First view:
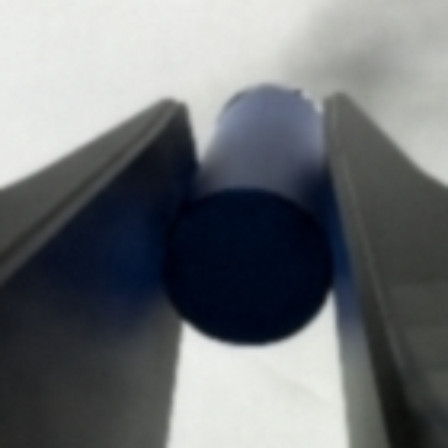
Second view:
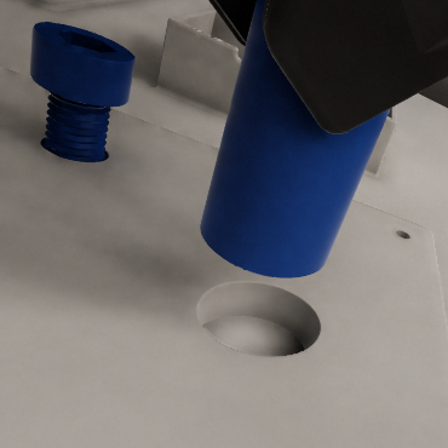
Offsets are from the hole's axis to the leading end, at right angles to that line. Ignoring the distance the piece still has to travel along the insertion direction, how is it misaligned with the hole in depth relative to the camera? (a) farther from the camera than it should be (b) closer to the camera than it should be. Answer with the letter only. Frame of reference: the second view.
b
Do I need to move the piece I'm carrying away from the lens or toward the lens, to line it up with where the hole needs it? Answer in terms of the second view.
I need to move it away from the lens.
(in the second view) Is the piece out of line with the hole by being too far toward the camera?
Yes
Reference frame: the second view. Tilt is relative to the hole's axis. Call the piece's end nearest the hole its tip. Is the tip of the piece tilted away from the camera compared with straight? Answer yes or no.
yes
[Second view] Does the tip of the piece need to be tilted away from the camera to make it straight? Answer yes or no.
no
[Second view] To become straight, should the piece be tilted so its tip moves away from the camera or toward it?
It should be tilted so its tip moves toward the camera.
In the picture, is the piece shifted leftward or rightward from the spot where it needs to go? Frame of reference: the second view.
It's shifted leftward.
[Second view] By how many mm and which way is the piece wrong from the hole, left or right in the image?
2.5 mm left
